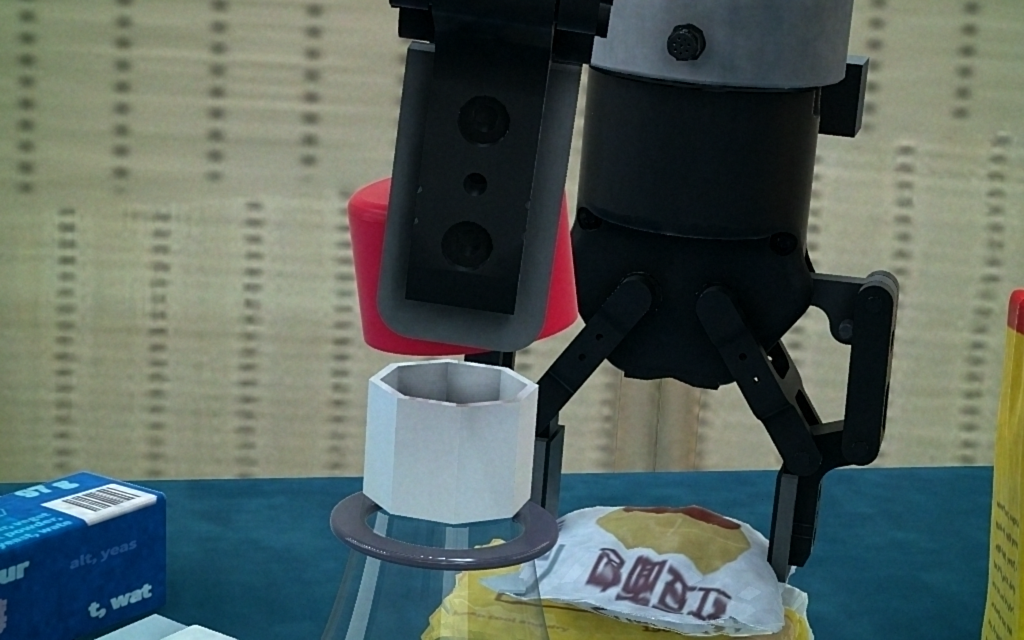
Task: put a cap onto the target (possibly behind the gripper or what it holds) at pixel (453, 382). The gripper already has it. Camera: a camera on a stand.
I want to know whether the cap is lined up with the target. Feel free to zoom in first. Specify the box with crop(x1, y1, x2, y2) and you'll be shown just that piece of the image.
crop(330, 240, 650, 560)
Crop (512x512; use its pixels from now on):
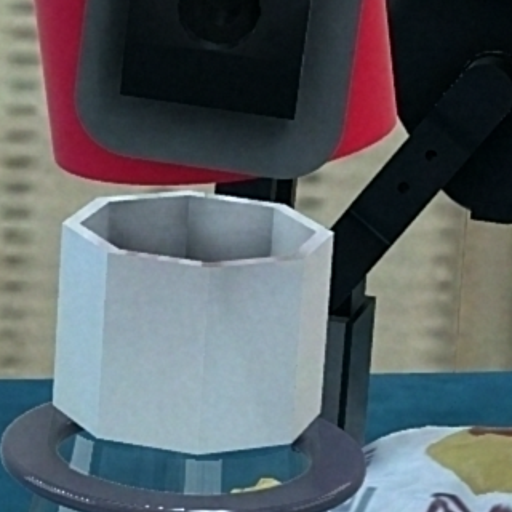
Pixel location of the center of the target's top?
(198, 227)
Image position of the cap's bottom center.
(225, 135)
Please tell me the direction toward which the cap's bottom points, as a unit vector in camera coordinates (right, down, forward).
[0.11, 0.96, 0.25]
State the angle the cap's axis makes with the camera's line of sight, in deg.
75
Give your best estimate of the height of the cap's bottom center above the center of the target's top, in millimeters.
12.5
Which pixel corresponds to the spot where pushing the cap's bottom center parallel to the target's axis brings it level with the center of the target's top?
(216, 272)
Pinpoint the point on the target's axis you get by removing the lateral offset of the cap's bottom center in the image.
(206, 96)
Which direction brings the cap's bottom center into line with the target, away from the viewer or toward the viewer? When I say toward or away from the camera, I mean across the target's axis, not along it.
Away
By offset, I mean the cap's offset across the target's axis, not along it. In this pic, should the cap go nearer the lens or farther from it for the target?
Farther
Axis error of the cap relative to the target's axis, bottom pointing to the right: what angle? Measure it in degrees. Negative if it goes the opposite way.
+10
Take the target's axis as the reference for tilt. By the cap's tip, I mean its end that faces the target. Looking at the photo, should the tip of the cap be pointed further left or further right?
It should be pointed further left.
